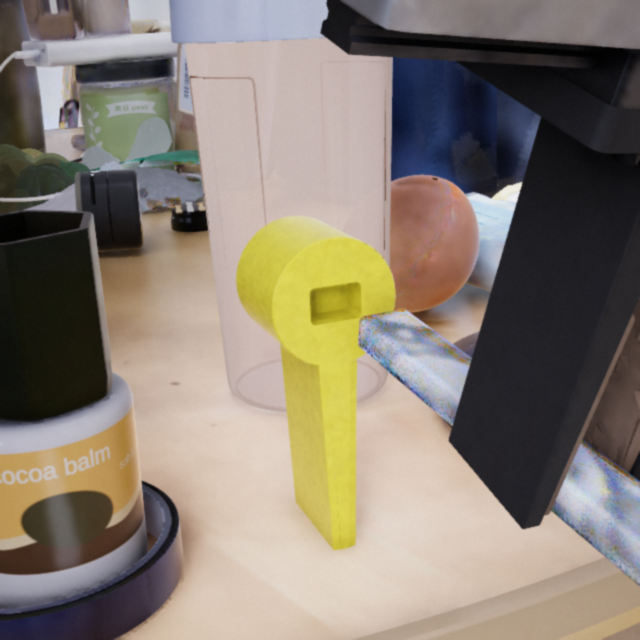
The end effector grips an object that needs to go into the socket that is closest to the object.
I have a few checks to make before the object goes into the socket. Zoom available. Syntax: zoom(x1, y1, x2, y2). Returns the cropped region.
zoom(250, 190, 480, 420)
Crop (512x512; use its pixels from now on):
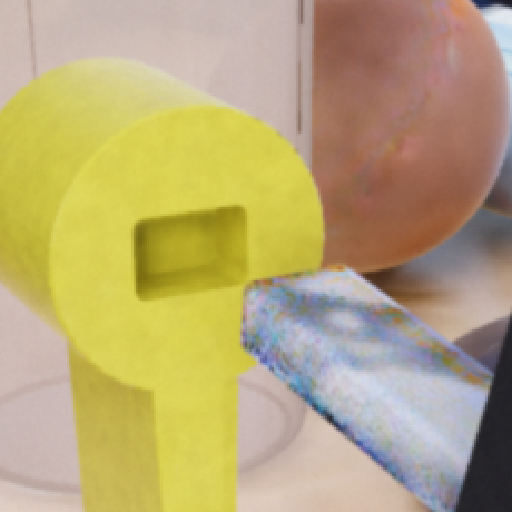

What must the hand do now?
Tilt the object's tail end 6° left and 8° up in the image, pivoting on its leading end. Move the object 1.5 mm down in the image. Then slide it straight in.

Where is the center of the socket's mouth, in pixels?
[191, 252]

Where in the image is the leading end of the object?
[290, 303]

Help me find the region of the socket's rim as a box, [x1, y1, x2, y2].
[132, 203, 248, 302]

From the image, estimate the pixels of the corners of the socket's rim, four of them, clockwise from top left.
[132, 220], [246, 203], [248, 284], [135, 302]

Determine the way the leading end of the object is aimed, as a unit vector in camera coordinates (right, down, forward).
[-0.46, -0.40, 0.79]

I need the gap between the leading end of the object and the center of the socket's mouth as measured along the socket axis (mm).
27.8

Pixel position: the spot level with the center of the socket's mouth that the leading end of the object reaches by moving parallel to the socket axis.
[194, 241]

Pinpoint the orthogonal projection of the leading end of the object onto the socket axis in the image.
[286, 316]
